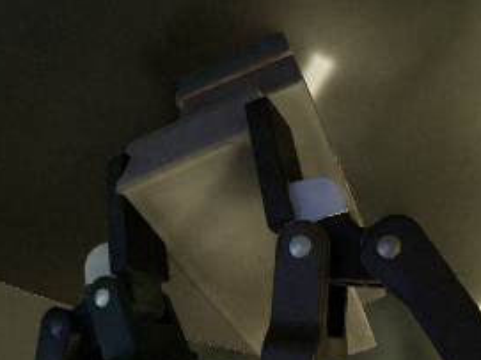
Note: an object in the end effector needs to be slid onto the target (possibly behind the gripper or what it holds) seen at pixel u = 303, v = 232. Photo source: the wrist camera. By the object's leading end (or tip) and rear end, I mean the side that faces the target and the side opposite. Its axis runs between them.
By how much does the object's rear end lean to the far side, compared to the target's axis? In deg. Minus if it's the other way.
0.4
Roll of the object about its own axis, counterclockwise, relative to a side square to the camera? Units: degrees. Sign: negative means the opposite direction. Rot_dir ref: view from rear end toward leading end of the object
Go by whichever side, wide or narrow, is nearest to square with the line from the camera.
16.7
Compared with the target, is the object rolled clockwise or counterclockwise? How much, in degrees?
0.8 degrees counterclockwise
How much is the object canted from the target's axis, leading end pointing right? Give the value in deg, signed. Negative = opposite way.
-0.9
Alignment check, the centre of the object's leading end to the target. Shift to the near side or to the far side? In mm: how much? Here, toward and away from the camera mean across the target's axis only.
6.3 mm to the far side
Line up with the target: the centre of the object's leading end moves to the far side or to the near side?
far side
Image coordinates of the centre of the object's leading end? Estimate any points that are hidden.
(266, 241)
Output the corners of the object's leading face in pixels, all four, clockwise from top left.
(126, 143), (256, 83), (361, 303), (272, 334)
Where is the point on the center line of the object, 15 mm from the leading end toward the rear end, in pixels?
(270, 268)
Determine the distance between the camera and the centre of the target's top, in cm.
18.9 cm
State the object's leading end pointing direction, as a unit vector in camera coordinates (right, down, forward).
[-0.10, -0.55, 0.83]
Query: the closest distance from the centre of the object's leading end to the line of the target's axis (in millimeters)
17.0
